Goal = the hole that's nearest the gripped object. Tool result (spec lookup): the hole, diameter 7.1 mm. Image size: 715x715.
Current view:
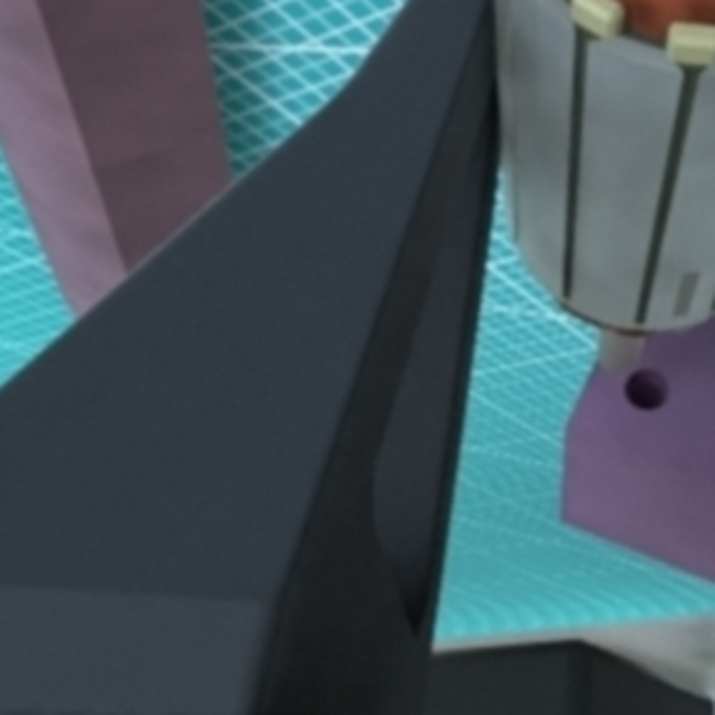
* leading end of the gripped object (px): (617, 354)
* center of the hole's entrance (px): (646, 389)
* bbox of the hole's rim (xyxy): [624, 369, 669, 410]
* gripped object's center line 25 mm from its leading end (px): (629, 286)
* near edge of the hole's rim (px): (643, 410)
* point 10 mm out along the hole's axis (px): (652, 363)
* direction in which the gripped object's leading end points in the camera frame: [-0.10, 0.35, 0.93]
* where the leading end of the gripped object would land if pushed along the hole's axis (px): (613, 386)
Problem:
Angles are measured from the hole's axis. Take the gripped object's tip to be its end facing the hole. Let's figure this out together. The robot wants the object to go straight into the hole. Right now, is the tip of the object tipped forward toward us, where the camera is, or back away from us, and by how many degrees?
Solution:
Back away from us, 4 degrees.
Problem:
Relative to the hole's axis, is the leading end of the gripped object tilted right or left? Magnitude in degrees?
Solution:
1 degree left
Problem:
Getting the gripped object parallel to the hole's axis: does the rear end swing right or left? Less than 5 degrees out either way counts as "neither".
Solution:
neither
